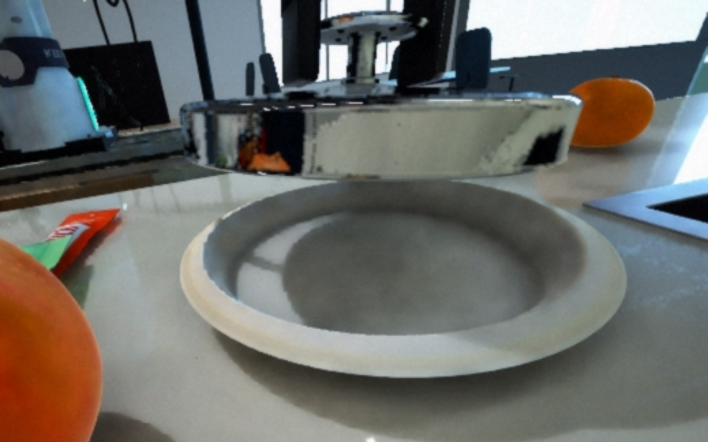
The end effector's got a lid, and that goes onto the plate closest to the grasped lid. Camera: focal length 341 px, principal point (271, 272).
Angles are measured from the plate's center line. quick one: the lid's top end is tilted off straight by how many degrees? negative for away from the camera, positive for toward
-5°

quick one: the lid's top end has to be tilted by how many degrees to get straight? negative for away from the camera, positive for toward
+5°

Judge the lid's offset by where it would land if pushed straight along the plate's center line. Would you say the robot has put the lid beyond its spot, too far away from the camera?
Yes

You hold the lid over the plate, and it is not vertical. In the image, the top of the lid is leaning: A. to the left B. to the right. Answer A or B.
B

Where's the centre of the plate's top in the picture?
(370, 228)

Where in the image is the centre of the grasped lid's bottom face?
(354, 151)

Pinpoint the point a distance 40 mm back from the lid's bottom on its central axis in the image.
(364, 27)

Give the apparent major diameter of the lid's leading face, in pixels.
380 px

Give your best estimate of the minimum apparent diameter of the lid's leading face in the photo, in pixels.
48 px

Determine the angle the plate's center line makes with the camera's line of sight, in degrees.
67°

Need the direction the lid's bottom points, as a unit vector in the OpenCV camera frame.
[0.02, 0.90, 0.44]

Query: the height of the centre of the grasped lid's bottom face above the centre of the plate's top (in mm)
28.4 mm

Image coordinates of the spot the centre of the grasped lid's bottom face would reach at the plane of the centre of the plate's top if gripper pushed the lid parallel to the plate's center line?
(353, 219)

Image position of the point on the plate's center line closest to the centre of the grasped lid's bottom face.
(373, 155)
